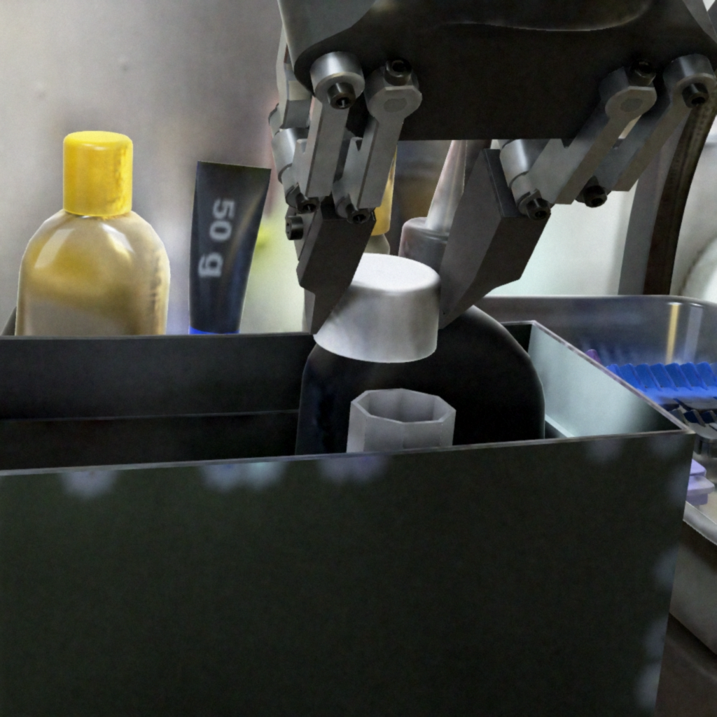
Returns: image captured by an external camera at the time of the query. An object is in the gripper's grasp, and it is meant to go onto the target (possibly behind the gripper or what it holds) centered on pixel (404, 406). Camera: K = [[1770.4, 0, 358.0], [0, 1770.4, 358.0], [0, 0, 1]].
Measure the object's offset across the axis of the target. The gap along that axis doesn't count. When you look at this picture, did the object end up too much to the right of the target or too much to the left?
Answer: left

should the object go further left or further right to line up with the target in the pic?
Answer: further right

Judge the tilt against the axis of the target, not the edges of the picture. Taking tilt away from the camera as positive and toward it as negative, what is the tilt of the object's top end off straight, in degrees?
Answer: -2°

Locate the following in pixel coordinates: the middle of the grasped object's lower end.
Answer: (375, 341)

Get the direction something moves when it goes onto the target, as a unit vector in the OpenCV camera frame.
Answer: [-0.09, 0.94, 0.32]

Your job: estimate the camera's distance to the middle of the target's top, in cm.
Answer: 46.3 cm

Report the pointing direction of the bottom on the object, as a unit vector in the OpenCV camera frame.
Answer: [-0.08, 0.93, 0.35]

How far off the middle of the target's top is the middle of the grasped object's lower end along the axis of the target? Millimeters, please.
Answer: 17.1 mm

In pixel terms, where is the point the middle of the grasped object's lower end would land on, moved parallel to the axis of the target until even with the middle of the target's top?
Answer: (369, 403)

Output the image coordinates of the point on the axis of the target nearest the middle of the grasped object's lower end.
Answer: (410, 344)
